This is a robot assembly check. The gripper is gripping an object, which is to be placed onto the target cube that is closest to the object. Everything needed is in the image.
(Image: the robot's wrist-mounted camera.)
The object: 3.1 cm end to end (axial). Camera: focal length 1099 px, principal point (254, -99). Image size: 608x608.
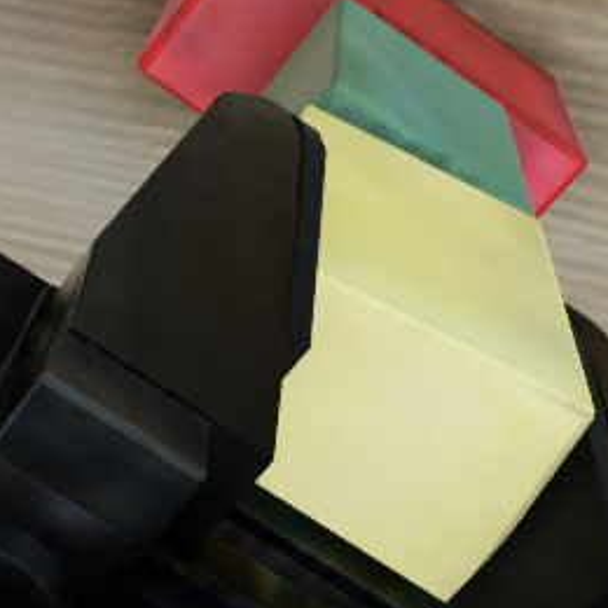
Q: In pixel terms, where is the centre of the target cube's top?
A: (362, 241)
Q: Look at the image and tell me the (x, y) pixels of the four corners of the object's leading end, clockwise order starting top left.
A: (307, 100), (541, 218), (414, 411), (193, 301)
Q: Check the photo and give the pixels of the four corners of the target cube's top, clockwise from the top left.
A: (337, 79), (542, 223), (386, 391), (190, 258)
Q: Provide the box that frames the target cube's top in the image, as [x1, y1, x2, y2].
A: [190, 79, 542, 391]
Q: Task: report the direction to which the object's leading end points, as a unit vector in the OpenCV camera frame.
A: [0.09, -0.25, 0.96]
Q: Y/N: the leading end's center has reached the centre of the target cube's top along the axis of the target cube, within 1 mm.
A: No
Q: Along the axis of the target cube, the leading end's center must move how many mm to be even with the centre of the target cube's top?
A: 5.2 mm
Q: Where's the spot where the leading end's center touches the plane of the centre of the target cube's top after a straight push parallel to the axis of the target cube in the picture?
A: (362, 235)
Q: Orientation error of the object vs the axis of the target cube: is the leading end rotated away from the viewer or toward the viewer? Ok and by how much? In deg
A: 0°
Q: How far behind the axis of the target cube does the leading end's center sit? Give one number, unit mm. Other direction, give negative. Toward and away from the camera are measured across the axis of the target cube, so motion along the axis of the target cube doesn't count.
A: -0.8
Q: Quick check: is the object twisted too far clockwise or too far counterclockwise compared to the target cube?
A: counterclockwise
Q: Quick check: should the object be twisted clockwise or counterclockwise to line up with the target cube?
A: clockwise
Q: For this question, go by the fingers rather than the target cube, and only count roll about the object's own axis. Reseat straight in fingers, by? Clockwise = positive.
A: +7°
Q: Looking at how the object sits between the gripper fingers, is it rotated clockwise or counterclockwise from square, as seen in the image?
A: Counterclockwise
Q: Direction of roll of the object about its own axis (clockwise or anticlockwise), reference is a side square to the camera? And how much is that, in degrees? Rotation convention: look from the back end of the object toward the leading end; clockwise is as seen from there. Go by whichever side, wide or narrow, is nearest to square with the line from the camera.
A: Clockwise, 28°
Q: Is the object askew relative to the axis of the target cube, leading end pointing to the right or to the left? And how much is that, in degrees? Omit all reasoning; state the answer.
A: 0°
